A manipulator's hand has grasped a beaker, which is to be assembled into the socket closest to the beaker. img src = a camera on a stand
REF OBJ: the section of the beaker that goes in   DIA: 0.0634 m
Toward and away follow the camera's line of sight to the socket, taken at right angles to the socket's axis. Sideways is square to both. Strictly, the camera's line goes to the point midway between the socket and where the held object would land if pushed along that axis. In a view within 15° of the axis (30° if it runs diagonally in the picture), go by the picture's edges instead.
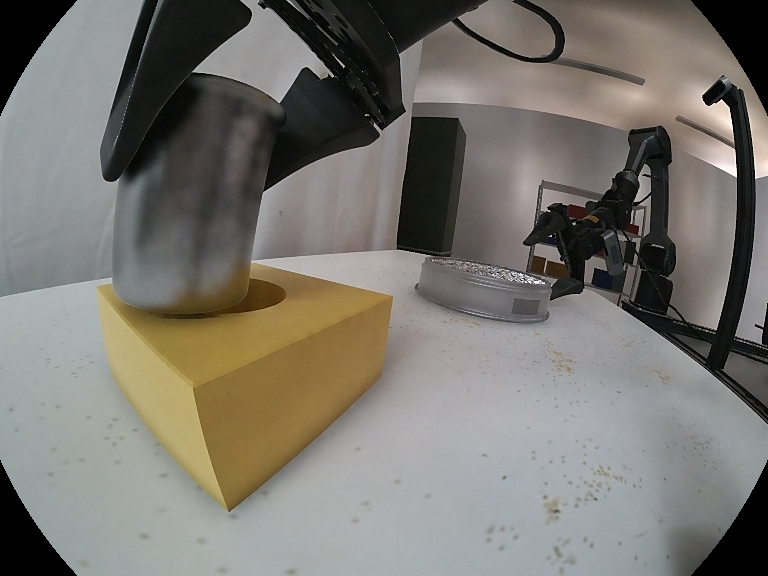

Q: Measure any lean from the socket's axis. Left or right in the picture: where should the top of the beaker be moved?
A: Left

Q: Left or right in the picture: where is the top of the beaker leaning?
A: Right

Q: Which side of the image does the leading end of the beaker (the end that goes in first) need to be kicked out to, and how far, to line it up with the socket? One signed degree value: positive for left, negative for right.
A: -4°

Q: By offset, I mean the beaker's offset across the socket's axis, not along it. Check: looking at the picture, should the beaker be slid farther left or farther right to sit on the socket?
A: Farther right

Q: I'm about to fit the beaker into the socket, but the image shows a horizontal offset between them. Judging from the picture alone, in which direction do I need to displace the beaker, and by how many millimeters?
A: Right, 20.3 mm.

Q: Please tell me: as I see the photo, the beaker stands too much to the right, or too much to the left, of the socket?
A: Too much to the left

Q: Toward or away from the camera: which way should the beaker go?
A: Away from the camera

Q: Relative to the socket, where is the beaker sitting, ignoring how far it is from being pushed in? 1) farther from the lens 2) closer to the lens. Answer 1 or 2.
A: 2

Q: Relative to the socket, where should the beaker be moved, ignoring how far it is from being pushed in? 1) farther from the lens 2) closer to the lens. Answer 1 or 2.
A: 1
